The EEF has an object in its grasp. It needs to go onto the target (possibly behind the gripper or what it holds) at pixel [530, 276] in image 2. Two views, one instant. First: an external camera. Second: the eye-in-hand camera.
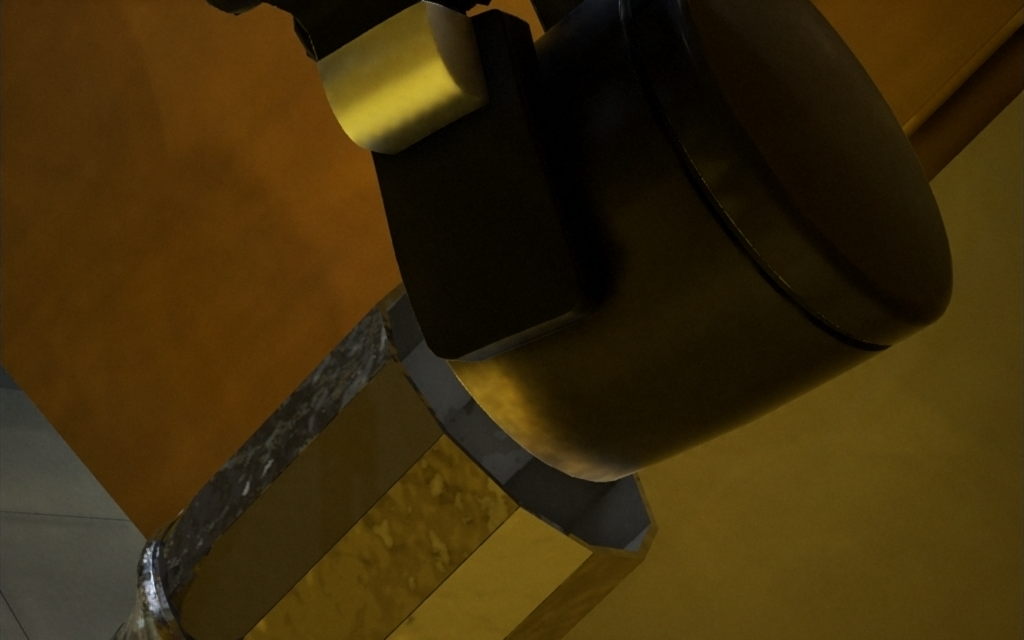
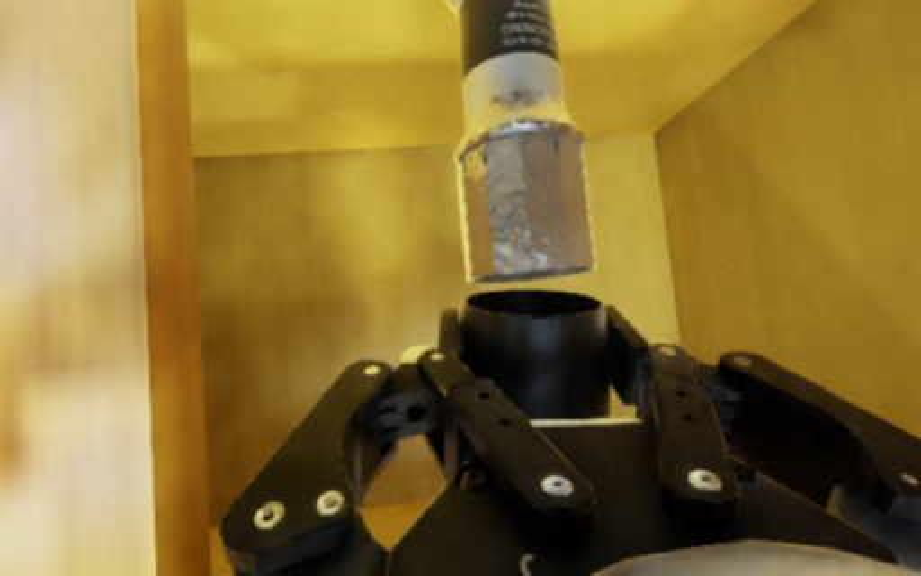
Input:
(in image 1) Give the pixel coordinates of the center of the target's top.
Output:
(522, 418)

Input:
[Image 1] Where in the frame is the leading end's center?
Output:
(520, 315)

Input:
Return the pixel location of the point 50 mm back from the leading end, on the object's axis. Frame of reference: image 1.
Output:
(822, 118)

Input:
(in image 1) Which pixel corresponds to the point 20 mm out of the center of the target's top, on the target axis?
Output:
(623, 316)

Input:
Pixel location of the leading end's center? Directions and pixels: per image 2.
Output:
(531, 300)

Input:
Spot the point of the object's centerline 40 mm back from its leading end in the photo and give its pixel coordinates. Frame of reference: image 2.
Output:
(530, 402)

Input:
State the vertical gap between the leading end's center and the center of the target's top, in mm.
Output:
9.7 mm

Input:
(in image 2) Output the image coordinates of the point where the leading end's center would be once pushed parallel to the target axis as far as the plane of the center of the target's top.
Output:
(528, 274)

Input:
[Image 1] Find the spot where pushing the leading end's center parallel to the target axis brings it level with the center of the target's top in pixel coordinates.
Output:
(472, 364)

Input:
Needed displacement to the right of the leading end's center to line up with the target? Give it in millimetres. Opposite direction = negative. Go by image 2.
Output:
0.5

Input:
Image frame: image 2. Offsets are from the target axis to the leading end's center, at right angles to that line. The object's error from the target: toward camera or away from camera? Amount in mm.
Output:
Toward camera, 9.9 mm.

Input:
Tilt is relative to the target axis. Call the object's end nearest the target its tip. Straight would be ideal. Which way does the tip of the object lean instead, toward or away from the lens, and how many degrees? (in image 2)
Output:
Toward the lens, 13°

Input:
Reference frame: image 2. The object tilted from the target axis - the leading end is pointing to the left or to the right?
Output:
Right

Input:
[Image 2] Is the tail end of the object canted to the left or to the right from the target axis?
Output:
Left

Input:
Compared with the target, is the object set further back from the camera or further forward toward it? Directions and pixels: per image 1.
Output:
Further back

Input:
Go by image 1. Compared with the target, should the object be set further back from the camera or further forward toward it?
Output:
Further forward
